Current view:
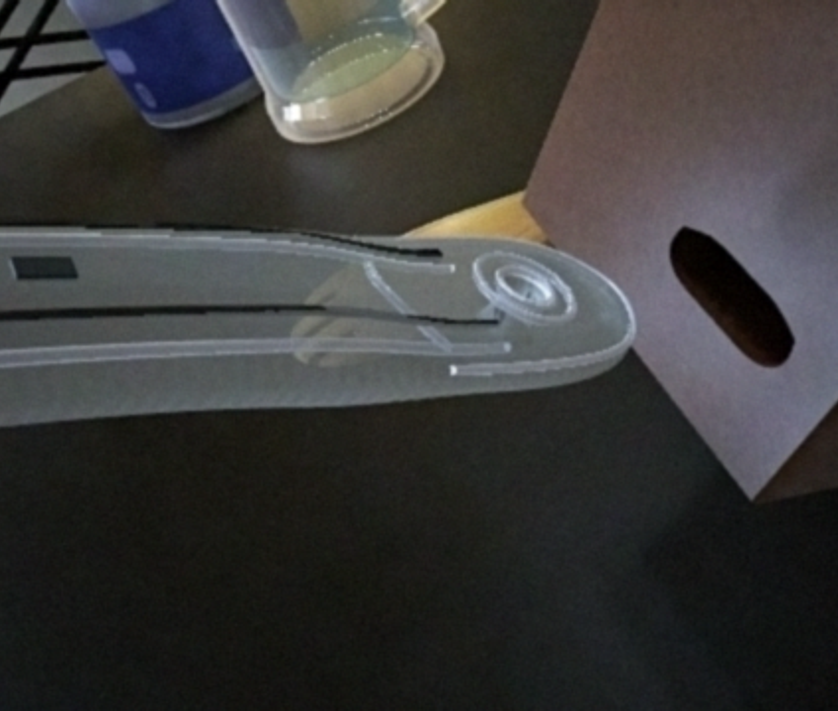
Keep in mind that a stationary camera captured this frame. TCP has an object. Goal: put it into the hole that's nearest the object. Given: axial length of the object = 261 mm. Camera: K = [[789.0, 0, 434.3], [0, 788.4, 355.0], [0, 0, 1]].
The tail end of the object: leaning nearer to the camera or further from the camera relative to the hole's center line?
nearer
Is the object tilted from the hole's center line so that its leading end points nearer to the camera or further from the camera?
further
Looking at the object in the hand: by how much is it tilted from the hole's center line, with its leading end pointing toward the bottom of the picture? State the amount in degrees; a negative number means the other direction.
-1
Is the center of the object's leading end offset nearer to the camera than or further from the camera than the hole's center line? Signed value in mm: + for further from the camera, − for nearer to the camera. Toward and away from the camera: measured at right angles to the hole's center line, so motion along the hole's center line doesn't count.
-0.3
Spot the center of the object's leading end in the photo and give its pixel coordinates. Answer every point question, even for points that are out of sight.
(610, 298)
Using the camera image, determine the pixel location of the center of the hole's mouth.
(726, 293)
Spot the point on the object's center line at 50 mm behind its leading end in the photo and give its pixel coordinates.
(223, 323)
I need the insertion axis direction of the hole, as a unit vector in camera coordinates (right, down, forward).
[0.89, -0.07, 0.45]
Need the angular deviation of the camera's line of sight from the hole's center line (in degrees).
43 degrees
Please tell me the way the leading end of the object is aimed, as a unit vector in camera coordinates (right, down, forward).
[0.79, -0.08, 0.60]
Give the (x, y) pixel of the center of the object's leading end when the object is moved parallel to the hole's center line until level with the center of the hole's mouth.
(728, 293)
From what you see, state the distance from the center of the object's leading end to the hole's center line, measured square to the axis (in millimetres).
0.3 mm
